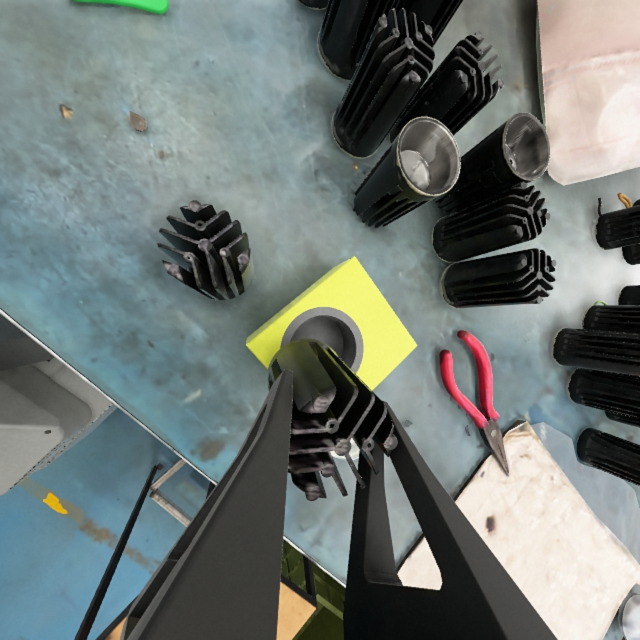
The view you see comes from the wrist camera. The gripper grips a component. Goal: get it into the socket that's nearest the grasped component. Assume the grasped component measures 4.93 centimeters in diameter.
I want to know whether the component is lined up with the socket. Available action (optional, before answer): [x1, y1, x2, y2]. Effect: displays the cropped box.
[210, 310, 400, 500]
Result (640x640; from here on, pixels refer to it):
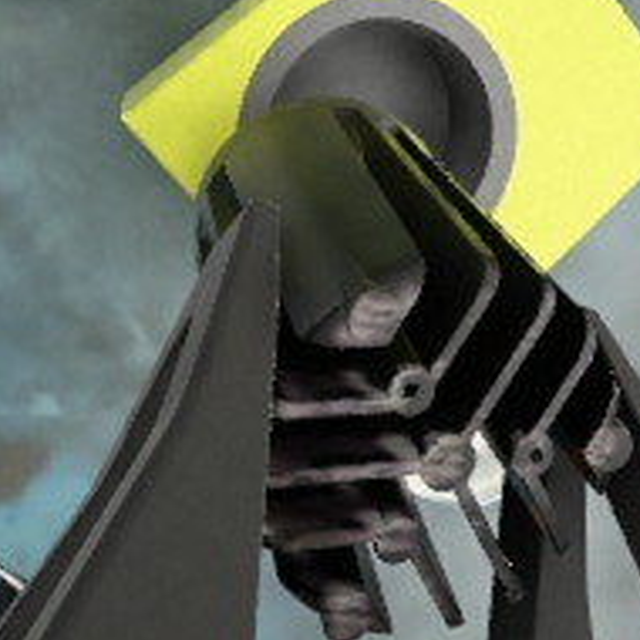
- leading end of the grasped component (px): (320,218)
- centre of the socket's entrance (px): (384,136)
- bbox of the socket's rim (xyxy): [265, 17, 493, 254]
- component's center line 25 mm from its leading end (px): (347,271)
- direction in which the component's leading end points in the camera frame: [-0.24, -0.13, 0.96]
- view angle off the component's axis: 23°
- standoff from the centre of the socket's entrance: 8.9 mm
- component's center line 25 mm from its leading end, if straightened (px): (353,256)
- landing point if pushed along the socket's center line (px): (310,207)

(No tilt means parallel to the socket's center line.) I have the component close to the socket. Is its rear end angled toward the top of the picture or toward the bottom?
Bottom

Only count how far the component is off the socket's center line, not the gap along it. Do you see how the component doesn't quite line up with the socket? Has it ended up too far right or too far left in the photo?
It's ended up too far left.

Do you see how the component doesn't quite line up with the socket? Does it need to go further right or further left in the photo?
It needs to go further right.

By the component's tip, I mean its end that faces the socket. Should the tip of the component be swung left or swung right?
It should be swung left.

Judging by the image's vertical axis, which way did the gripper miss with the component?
Down

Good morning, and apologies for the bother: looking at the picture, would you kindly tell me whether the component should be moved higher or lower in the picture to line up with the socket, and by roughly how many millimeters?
Higher, by 14.2 mm
